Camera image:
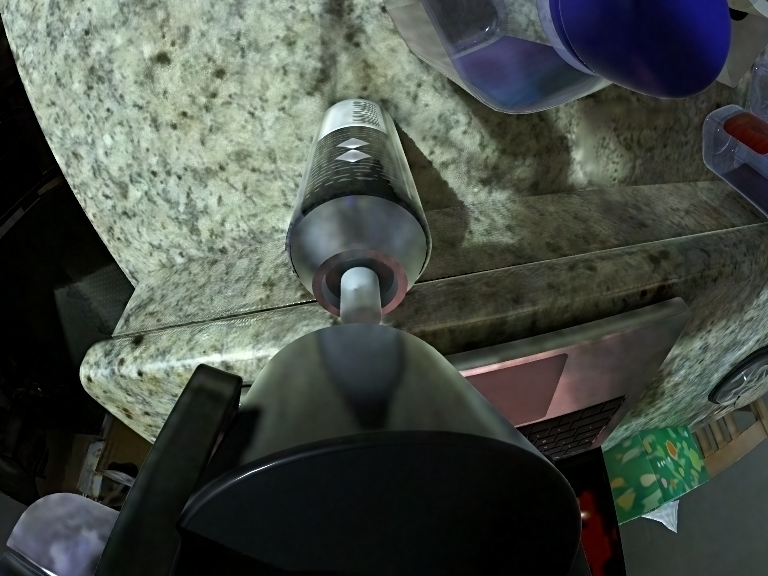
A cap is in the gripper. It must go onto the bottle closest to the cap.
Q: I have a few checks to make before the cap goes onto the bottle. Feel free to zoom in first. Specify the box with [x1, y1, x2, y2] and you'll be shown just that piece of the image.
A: [130, 166, 540, 576]
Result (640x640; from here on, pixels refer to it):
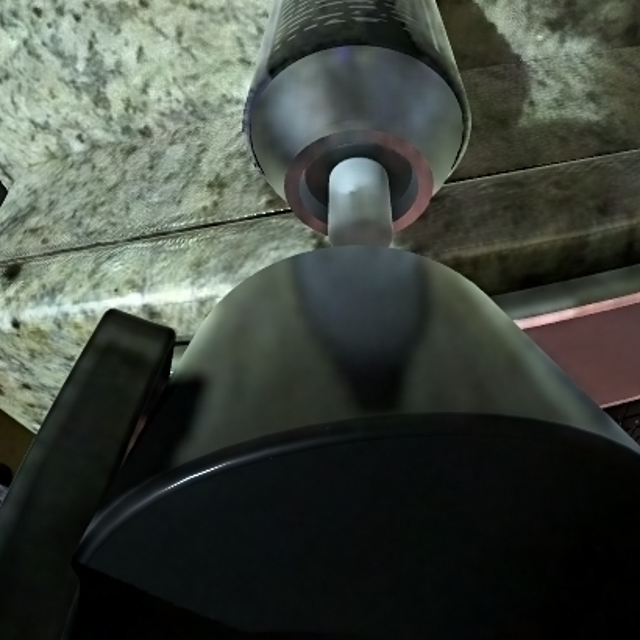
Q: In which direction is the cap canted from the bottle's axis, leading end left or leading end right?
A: left
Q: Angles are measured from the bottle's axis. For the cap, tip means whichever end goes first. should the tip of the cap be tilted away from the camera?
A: no
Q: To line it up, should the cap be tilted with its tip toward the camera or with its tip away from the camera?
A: Tilt it 37° with its tip toward the camera.
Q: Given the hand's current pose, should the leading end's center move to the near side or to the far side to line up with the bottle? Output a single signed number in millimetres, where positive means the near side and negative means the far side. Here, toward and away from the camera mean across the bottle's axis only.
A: -0.3
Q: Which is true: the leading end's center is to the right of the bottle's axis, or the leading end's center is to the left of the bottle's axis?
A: left
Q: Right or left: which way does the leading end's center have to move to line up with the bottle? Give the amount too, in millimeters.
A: right, 1.9 mm
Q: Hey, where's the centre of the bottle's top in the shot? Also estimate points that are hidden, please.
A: [361, 242]
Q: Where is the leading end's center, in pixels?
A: [356, 418]
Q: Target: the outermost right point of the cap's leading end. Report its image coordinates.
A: [527, 400]
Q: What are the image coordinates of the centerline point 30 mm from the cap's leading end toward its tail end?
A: [379, 558]
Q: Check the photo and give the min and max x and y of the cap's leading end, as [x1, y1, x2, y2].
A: [180, 244, 526, 548]
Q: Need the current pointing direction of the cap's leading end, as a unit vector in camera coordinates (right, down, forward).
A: [-0.13, -0.10, 0.99]
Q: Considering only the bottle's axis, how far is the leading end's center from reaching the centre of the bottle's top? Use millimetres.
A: 34.6 mm
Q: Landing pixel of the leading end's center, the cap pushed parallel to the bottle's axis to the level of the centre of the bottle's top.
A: [350, 241]
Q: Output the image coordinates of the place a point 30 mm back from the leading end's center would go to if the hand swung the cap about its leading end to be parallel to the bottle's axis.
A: [368, 626]
